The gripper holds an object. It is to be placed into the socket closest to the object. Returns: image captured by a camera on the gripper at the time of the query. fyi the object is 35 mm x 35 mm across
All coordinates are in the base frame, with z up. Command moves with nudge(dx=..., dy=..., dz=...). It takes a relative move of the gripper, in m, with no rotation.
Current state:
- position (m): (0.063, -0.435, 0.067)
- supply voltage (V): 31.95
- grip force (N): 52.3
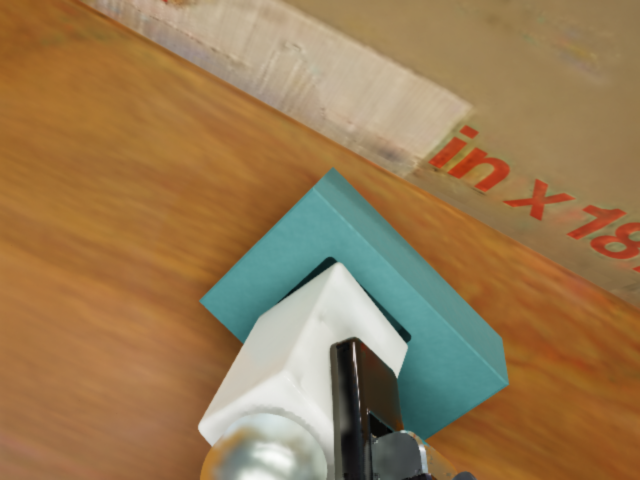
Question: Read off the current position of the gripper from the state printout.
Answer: (0.063, -0.435, 0.067)
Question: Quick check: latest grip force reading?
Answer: 52.3 N
